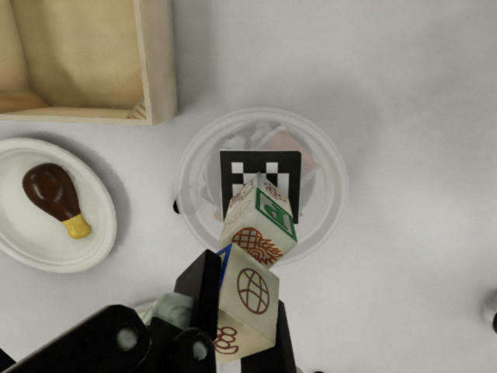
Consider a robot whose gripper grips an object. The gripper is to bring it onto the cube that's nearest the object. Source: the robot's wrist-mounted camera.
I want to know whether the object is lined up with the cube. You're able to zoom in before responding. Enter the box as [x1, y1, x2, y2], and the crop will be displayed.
[150, 190, 330, 370]
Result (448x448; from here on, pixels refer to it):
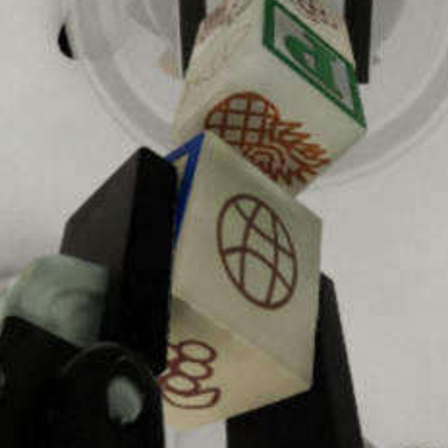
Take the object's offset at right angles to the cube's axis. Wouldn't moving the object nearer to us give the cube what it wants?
Yes
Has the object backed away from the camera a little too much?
Yes
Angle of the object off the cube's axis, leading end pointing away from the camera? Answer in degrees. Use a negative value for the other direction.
-14
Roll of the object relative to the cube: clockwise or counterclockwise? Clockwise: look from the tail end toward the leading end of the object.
Clockwise
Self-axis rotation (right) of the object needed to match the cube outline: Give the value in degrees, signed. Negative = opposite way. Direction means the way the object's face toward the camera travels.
-5
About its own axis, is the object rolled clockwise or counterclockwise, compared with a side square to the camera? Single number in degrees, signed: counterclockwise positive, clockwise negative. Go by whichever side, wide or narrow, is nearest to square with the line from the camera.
-35
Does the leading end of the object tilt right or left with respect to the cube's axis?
Right
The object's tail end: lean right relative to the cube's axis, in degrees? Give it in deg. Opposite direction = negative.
-4
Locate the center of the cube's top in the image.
(267, 136)
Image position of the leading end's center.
(211, 207)
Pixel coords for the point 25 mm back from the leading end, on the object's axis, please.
(181, 341)
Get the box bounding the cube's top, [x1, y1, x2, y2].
[165, 42, 371, 220]
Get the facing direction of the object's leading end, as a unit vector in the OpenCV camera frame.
[0.14, -0.56, 0.82]
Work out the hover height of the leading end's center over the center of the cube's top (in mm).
17.0 mm
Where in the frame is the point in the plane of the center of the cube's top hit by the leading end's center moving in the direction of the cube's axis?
(219, 153)
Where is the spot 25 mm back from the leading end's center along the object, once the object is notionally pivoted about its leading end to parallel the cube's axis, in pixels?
(195, 317)
